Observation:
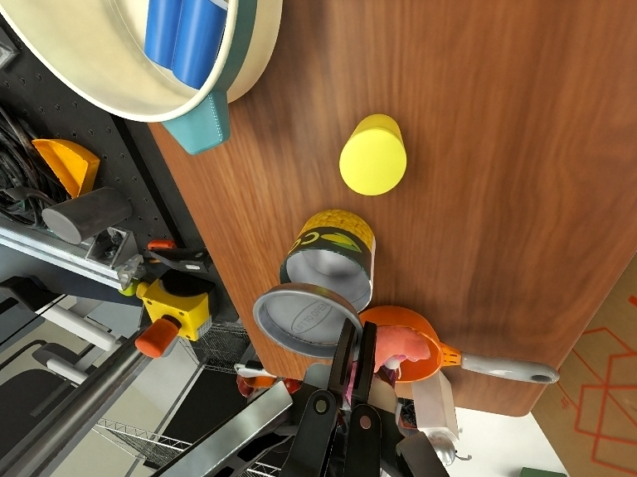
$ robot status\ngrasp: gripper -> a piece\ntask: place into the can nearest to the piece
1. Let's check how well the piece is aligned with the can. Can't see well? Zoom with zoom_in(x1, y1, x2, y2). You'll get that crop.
zoom_in(180, 200, 390, 410)
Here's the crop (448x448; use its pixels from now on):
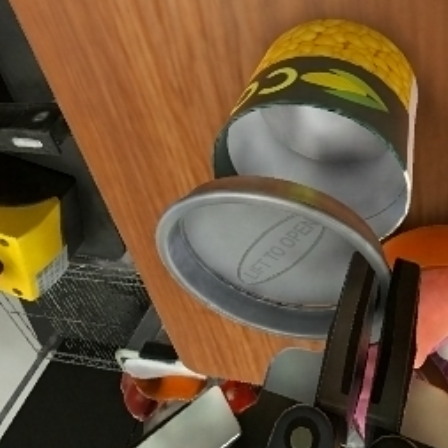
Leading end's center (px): [279, 245]
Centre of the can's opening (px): [306, 184]
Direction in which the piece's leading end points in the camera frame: [0.23, -0.62, 0.75]
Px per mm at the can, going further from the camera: 2.2
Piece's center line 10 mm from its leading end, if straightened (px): [269, 275]
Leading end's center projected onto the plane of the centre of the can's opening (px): [298, 184]
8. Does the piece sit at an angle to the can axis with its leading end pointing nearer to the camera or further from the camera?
Nearer
